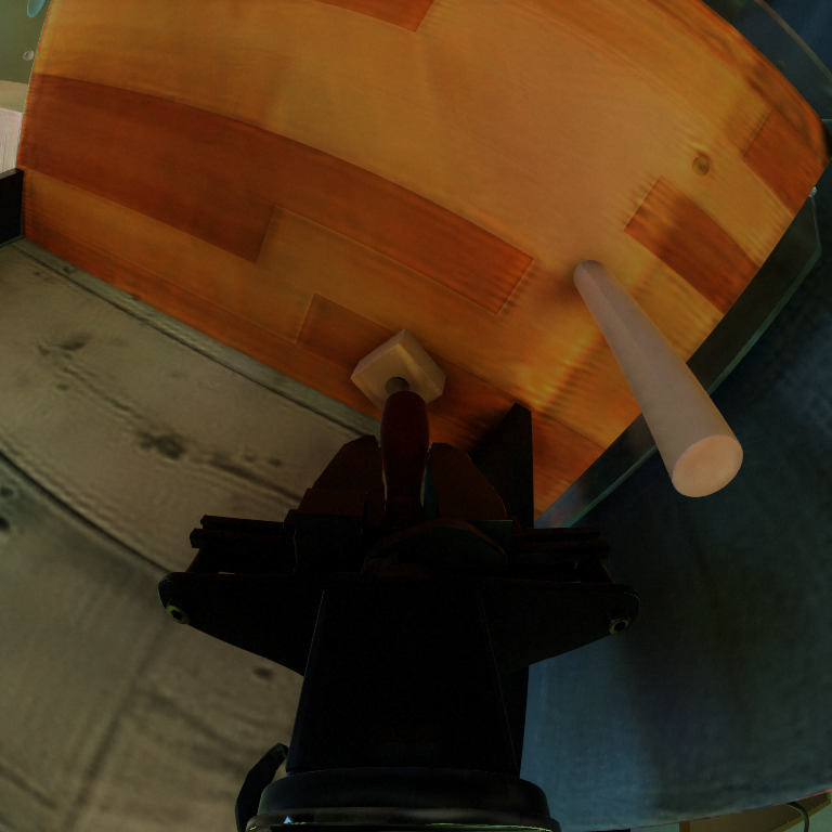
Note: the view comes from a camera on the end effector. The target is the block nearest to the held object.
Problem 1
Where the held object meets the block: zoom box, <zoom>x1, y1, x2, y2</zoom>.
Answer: <zoom>280, 330, 550, 600</zoom>
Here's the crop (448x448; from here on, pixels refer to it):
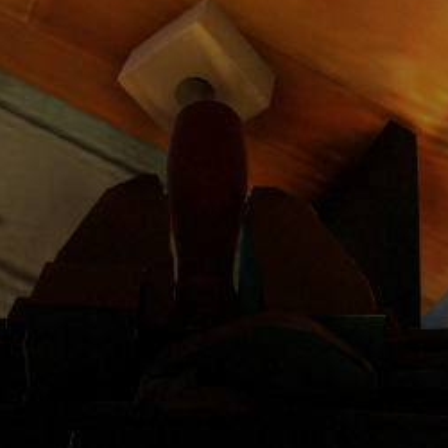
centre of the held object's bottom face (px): x=207, y=129
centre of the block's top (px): x=191, y=93
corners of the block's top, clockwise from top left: x=114, y=79, x=197, y=20, x=271, y=107, x=187, y=157
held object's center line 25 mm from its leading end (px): x=206, y=196
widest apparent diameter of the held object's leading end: 72 px
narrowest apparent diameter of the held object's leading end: 59 px
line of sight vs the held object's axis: 35°
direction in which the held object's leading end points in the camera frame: [-0.01, -0.59, 0.81]
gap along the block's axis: 16.2 mm
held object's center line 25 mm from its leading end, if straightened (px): x=187, y=194
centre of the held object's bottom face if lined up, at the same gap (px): x=178, y=127
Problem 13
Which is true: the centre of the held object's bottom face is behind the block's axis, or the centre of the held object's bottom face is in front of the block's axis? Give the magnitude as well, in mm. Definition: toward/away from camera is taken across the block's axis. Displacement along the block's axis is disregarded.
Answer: in front, 2.3 mm
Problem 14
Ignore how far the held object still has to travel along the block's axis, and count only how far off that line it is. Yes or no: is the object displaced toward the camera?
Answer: Yes
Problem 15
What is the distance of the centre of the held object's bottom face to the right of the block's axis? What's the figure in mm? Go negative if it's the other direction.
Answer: 6.7
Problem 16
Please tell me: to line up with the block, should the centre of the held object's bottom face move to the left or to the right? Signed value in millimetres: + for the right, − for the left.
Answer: -6.7
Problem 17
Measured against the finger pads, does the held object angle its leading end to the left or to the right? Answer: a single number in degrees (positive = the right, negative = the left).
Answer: 0
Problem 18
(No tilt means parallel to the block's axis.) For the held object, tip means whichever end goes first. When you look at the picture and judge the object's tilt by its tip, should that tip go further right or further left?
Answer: The tip should go further right.
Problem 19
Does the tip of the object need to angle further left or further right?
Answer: Further right
